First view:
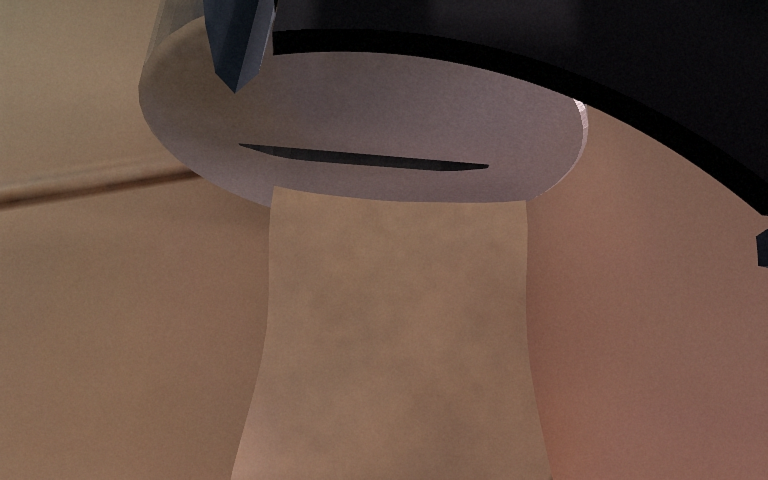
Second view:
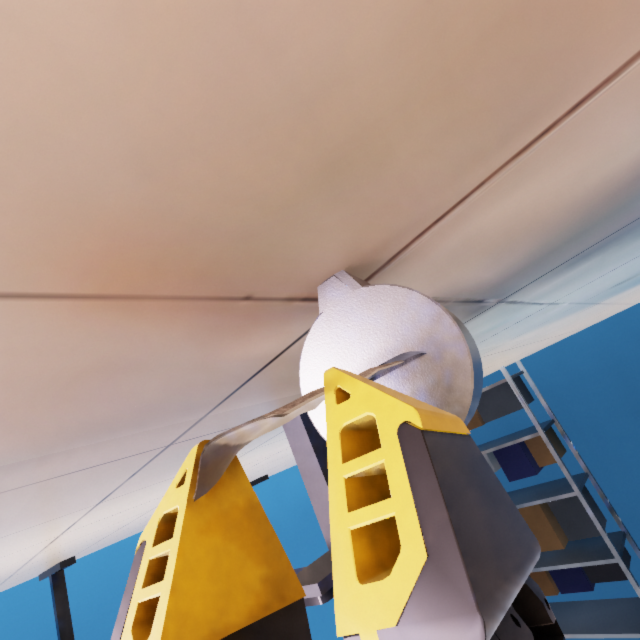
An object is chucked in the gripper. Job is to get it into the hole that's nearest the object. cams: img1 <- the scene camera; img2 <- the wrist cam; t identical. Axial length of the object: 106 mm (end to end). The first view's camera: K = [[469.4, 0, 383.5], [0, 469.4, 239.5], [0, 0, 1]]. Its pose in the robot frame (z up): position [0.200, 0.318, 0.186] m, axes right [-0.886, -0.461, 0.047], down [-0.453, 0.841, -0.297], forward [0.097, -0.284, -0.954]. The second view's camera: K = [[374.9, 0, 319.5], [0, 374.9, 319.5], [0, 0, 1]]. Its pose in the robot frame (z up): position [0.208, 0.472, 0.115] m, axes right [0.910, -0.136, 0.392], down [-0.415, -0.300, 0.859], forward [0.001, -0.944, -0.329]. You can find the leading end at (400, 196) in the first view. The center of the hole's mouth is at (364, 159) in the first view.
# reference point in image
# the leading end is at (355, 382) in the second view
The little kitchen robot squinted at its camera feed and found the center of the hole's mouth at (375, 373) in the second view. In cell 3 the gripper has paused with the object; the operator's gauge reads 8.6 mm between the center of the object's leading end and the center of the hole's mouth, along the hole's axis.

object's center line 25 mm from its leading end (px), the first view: (395, 300)
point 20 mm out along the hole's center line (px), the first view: (357, 240)
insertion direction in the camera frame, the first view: [0.07, -0.95, 0.30]
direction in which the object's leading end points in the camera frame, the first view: [0.05, -0.90, 0.44]
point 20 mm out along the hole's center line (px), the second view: (360, 374)
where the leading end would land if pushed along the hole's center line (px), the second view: (362, 381)
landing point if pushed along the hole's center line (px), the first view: (402, 162)

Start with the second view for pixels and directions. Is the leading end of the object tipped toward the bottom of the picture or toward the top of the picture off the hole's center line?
up

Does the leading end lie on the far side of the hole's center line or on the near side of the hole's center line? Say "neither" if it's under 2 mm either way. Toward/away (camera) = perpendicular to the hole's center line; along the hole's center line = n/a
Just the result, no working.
far side

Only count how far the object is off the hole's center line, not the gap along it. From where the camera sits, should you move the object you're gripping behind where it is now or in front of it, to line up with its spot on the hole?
In front

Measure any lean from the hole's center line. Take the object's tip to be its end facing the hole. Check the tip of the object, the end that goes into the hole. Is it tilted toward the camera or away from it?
Away from it

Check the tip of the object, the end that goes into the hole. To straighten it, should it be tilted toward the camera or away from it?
Toward the camera

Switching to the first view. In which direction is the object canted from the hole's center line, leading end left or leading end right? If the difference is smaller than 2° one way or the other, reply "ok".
ok
